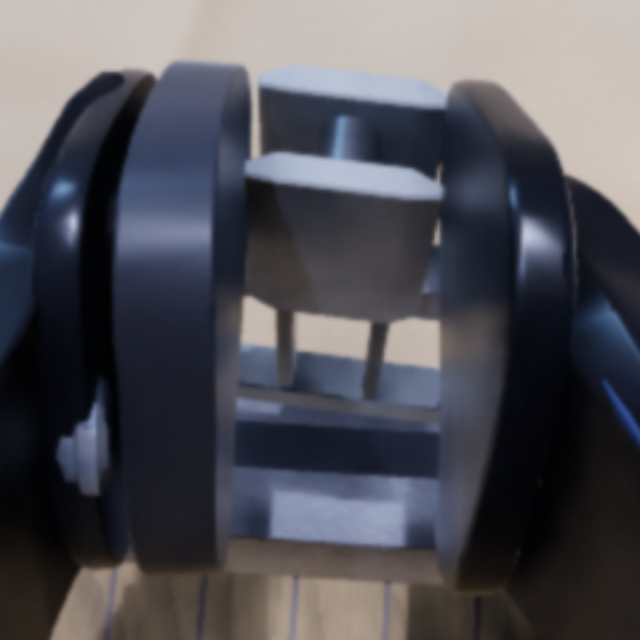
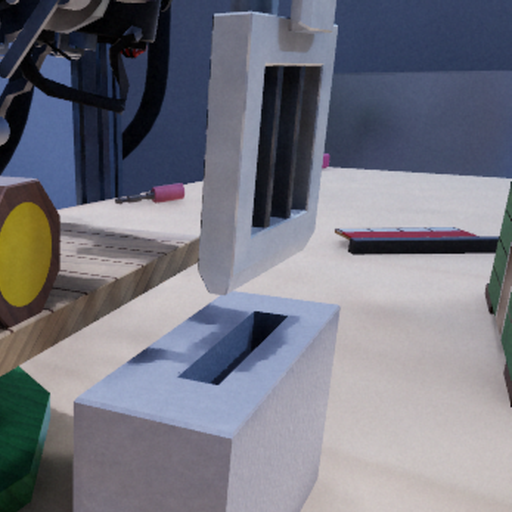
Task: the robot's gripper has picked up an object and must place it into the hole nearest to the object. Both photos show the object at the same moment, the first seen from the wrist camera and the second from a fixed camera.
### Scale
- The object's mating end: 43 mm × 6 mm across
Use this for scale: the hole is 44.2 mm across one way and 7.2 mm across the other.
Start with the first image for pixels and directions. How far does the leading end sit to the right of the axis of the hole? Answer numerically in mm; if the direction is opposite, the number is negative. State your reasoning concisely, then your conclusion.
Leading end at (326, 399), hole at (336, 450)
Gap along the axis ≈ 14.1 mm
Pushed straight in, it lands at (323, 434)
Its miss has a component of 13.5 px to the left
Scale that way ≈ 6.8 px/mm
Offset = 13.5 / 6.8 = 2.0 mm
=> -2.0

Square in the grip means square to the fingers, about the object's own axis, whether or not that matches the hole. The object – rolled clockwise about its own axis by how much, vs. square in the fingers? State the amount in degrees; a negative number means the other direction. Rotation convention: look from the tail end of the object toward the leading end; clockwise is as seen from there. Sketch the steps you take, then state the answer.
Across its leading end, its midline runs from (178, 379) to (475, 418)
Square in the fingers, that would run from (177, 391) to (475, 406)
So it's rolled about 5° clockwise
=> 5

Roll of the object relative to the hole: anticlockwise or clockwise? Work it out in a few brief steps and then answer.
Across its leading end, its midline runs from (178, 379) to (475, 418)
Matched to the hole, that would run from (177, 388) to (475, 408)
So it's rolled about 4° clockwise
=> Clockwise

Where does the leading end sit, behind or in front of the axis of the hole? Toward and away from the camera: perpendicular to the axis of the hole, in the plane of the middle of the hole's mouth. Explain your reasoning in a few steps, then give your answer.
The first image: leading end at (326, 399), hole at (336, 450)
The second image: leading end at (260, 269), hole at (238, 343)
Let g be the gap along the axis, d the offset away from the first image's camera, and s the offset to the right in the first image
s ≈ -2.0 mm
In the first image it looks 6.7 mm out along the axis: 0.33 g + 0.94 d + 0.02 s = 6.7
In the second image it looks 13.7 mm out along the axis: 0.95 g - 0.1 d - 0.31 s = 13.7
Solving: g = 14.0 mm, d = 2.3 mm
=> Behind
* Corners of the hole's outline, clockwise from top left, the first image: (188, 416), (485, 435), (485, 481), (183, 462)
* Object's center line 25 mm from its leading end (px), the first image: (333, 322)
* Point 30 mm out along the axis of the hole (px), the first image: (344, 371)
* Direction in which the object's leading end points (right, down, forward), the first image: [-0.01, 0.52, 0.85]
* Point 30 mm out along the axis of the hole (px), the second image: (252, 182)
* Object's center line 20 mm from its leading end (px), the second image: (270, 158)
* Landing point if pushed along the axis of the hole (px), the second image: (254, 342)
